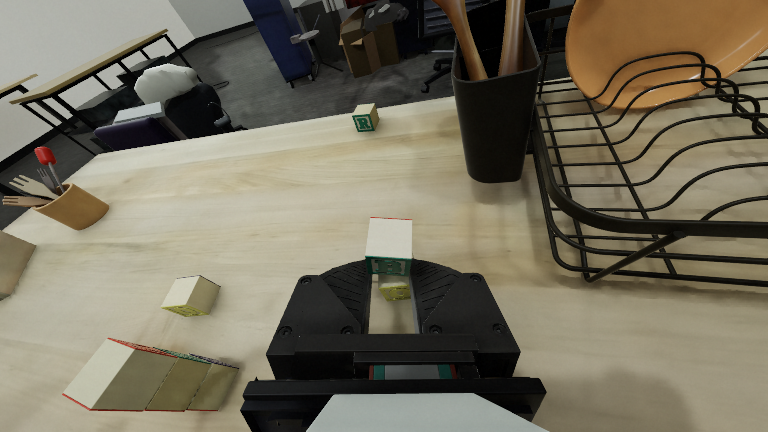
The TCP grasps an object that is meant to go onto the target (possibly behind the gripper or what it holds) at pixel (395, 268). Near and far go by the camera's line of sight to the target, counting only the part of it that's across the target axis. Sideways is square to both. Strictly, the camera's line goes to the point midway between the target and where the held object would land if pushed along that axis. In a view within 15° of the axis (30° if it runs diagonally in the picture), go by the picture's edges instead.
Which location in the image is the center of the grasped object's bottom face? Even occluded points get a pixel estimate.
[389, 256]
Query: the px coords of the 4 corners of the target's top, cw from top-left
[378, 254], [412, 250], [415, 284], [378, 288]
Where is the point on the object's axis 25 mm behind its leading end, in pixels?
[389, 240]
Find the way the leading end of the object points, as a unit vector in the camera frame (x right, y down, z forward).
[0.02, 0.56, 0.83]
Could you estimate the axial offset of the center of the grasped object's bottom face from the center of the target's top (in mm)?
20.3 mm
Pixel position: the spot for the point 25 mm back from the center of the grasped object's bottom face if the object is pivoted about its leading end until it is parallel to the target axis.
[381, 238]
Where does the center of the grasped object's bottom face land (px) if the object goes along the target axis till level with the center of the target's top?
[395, 268]
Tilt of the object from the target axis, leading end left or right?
Left
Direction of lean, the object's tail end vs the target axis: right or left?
Right
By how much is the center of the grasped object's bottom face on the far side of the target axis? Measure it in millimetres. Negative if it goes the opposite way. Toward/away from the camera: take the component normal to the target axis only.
+0.5
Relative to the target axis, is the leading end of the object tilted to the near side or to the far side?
Far side
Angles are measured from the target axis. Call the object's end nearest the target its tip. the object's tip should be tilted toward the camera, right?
yes
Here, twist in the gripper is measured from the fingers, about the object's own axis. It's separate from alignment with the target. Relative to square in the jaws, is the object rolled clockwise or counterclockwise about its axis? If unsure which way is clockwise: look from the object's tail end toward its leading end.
Clockwise
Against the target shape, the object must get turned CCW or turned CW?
CCW
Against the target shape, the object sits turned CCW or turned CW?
CW
